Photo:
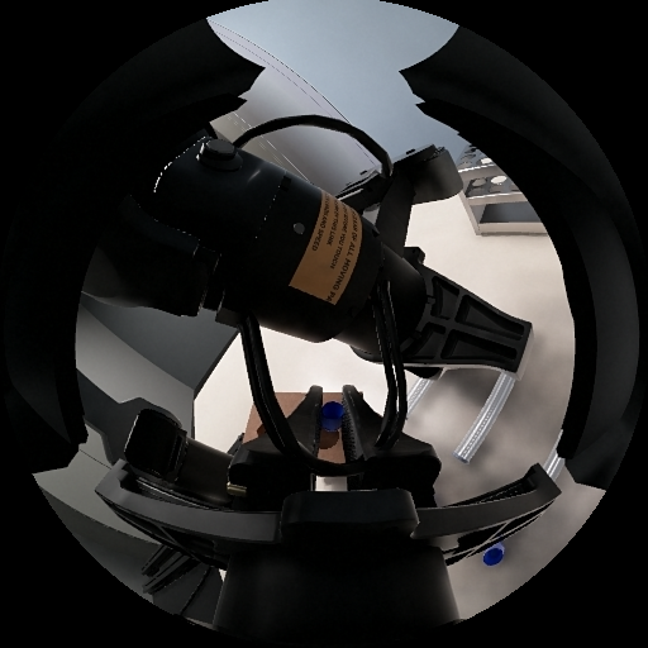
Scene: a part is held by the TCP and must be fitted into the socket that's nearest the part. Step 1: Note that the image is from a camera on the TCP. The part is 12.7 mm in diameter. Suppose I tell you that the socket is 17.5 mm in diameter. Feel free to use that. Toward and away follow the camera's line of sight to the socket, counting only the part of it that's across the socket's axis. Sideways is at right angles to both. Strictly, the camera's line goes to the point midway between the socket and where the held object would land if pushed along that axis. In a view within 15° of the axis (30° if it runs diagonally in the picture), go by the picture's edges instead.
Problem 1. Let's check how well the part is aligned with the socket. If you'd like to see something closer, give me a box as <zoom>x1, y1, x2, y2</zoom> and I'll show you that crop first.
<zoom>260, 370, 390, 500</zoom>
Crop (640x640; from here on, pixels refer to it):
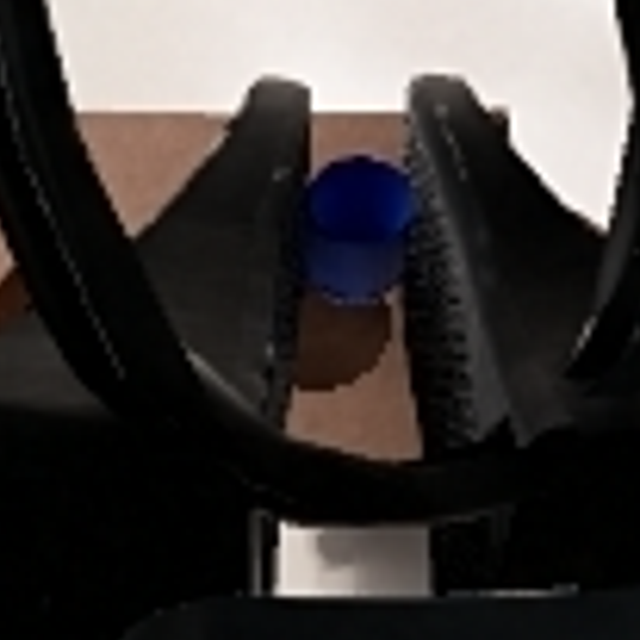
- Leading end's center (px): (354, 267)
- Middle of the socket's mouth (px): (322, 325)
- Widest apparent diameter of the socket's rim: 138 px
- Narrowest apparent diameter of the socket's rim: 125 px
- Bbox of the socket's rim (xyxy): [254, 262, 391, 390]
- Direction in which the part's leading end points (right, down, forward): [-0.02, 0.78, 0.62]
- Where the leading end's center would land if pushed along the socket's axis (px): (371, 298)

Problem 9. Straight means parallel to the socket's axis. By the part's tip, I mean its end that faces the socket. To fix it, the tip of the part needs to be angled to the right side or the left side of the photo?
It needs to be angled to the right side.

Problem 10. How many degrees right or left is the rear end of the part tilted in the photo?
15° right.
